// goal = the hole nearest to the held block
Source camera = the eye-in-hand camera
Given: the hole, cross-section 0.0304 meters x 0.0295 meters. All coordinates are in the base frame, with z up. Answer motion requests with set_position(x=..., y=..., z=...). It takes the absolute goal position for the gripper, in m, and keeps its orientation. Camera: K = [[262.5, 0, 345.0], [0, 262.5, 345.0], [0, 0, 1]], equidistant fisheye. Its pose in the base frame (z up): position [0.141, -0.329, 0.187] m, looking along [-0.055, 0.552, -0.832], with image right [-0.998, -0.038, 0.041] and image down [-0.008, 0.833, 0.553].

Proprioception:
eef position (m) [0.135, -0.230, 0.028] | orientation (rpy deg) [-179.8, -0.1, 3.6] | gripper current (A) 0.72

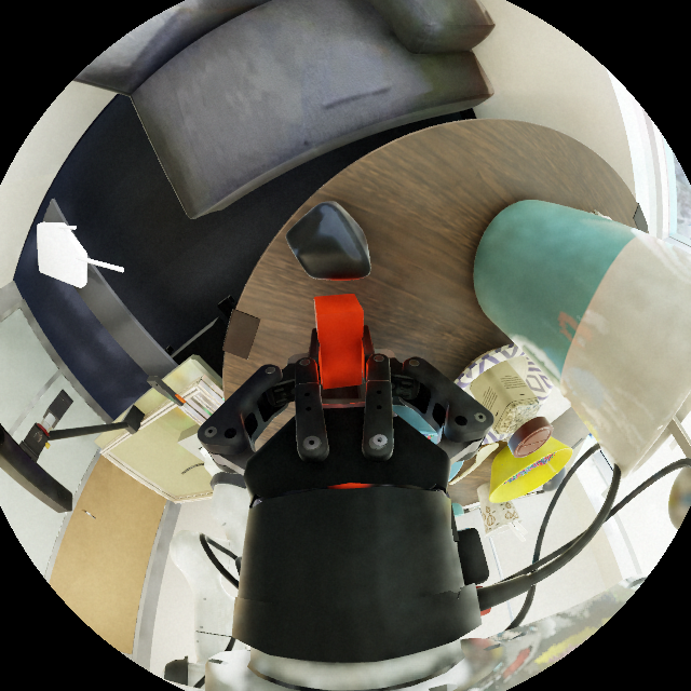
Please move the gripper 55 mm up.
set_position(x=0.135, y=-0.230, z=0.083)
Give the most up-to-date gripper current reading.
0.72 A
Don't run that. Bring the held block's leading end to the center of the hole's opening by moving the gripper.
set_position(x=0.135, y=-0.228, z=0.037)
